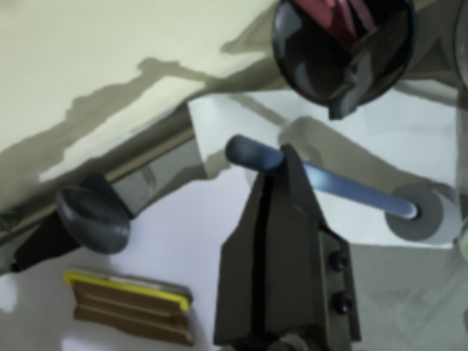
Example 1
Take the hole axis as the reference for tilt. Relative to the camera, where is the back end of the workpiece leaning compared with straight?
Away from the camera
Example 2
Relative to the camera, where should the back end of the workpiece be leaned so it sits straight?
Toward the camera
